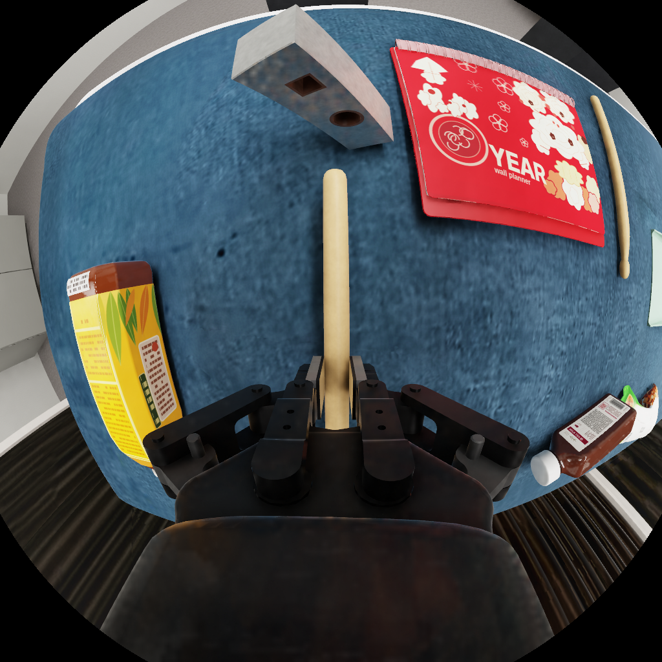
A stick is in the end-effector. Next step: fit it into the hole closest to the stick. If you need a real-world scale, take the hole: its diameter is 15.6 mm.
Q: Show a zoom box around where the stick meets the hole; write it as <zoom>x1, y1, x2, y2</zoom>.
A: <zoom>240, 80, 430, 270</zoom>
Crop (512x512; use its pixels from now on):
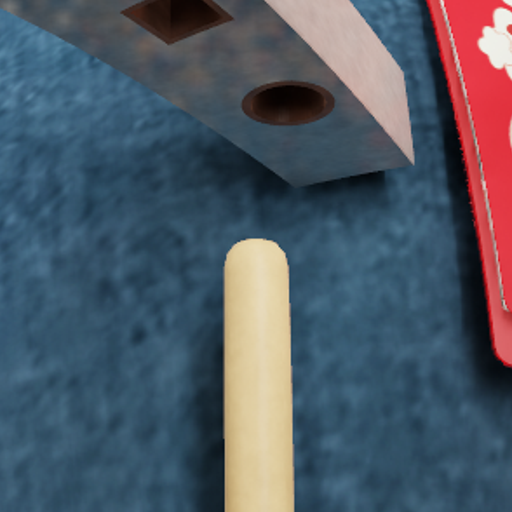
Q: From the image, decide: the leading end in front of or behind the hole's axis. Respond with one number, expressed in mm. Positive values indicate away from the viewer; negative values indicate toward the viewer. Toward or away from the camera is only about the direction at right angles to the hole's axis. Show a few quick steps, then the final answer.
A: Leading end at [255, 242], hole at [288, 104]
Gap along the axis ≈ 30.1 mm
Pushed straight in, it lands at [249, 124]
Its miss has a component of 18.4 px away from the viewer
Scale that way ≈ 2.23 px/mm
Offset = 18.4 / 2.23 = 8.3 mm
Answer: 8.3
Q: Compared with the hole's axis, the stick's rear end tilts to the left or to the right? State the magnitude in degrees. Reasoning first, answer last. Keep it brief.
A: Leading end at [255, 242]
30 mm back along its center line: [257, 376]
If it were straight, that would be at [261, 376]
The difference has a component of 3.7 px to the left
At about 4.93 px/mm, that's 3.7 / 4.93 = 0.8 mm
Its rear end leans asin(0.8 / 30) = 2° that way, so its leading end points to the right
Answer: 2 deg left
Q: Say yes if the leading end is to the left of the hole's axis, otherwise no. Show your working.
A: Leading end at [255, 242], hole at [288, 104]
Gap along the axis ≈ 30.1 mm
Pushed straight in, it lands at [249, 124]
Its miss has a component of 39.6 px to the left
Scale that way ≈ 4.75 px/mm
Offset = 39.6 / 4.75 = 8.3 mm
Answer: Yes
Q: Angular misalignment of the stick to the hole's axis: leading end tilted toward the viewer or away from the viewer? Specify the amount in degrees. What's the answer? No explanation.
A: 0 deg
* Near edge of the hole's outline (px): [288, 85]
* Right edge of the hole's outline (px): [326, 103]
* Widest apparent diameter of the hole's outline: 76 px
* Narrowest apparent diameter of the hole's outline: 36 px
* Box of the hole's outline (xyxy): [250, 85, 325, 121]
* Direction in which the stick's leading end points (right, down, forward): [-0.01, -0.97, -0.24]
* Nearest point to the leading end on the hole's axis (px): [296, 226]
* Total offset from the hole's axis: 11.7 mm
